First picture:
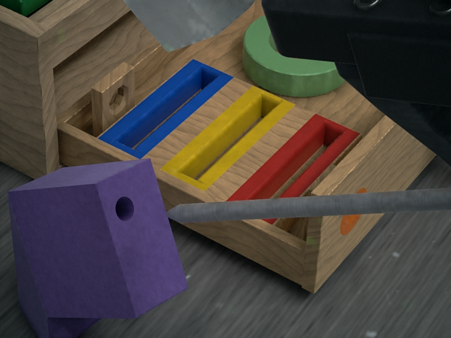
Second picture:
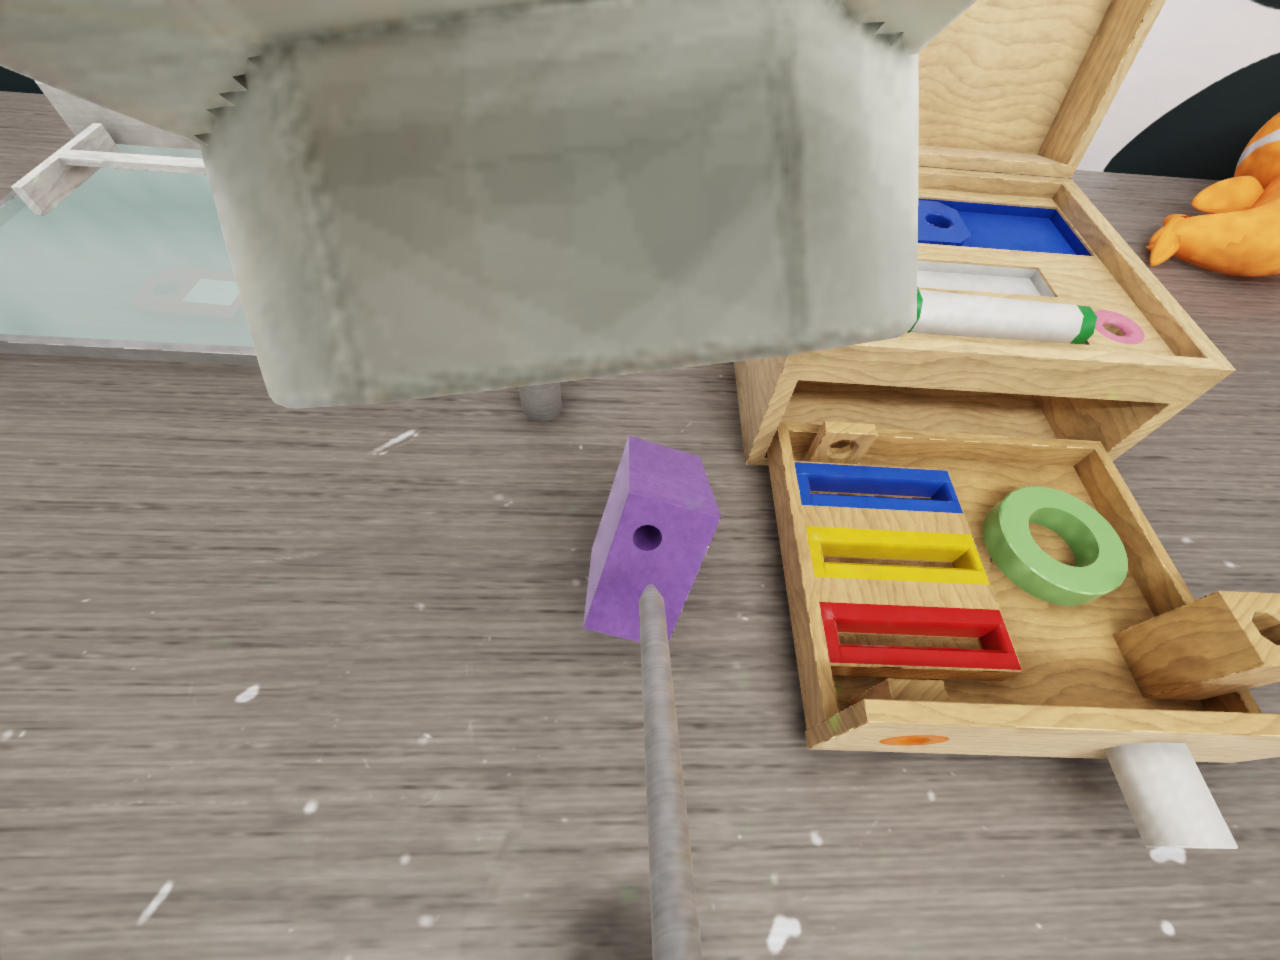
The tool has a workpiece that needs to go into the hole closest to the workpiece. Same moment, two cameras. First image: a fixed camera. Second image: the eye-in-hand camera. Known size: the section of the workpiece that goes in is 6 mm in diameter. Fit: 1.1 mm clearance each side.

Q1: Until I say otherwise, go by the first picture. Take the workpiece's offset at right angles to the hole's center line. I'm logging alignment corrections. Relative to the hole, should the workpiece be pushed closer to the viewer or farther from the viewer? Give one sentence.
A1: It should be pushed closer to the viewer.
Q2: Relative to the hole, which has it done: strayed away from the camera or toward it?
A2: away
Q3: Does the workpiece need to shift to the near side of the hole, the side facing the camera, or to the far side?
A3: near
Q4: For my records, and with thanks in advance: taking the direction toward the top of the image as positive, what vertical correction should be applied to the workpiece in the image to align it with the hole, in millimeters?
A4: +3 mm
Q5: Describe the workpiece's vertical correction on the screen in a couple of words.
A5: Move it up
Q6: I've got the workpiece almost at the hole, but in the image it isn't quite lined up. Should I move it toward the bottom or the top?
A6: top
